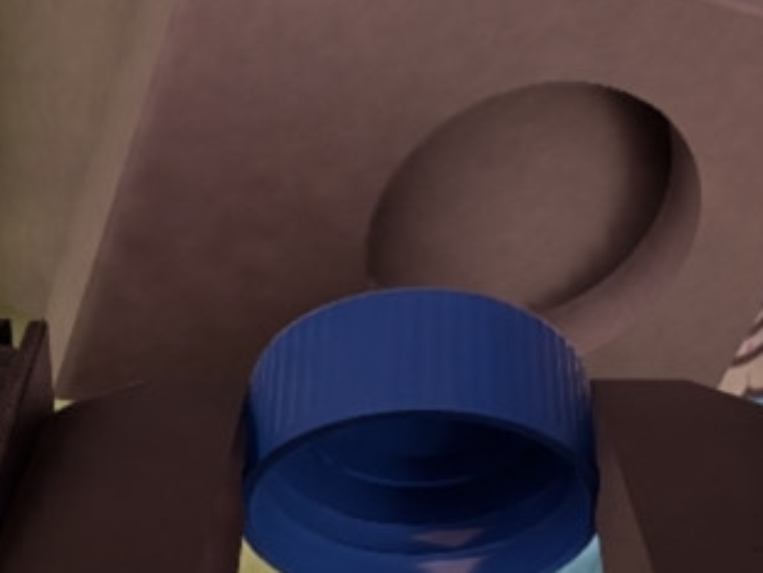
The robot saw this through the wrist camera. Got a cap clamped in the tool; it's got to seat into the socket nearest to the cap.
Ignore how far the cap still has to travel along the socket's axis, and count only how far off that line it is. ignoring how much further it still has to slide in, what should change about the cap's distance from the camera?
make it closer
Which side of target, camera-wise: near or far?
Far.
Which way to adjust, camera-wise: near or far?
Near.
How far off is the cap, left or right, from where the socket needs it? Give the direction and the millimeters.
15.7 mm left
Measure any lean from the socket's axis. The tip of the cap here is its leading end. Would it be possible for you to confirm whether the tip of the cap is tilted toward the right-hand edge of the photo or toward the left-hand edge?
It is tilted toward the right-hand edge.
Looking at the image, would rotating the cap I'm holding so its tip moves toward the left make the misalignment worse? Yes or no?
No
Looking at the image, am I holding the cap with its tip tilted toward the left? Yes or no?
No
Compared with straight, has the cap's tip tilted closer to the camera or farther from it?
Closer to the camera.
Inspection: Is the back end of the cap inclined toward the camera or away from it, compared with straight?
The back end is inclined 9.4° away from the camera.
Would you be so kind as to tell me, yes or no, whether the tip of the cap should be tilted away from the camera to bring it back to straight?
Yes
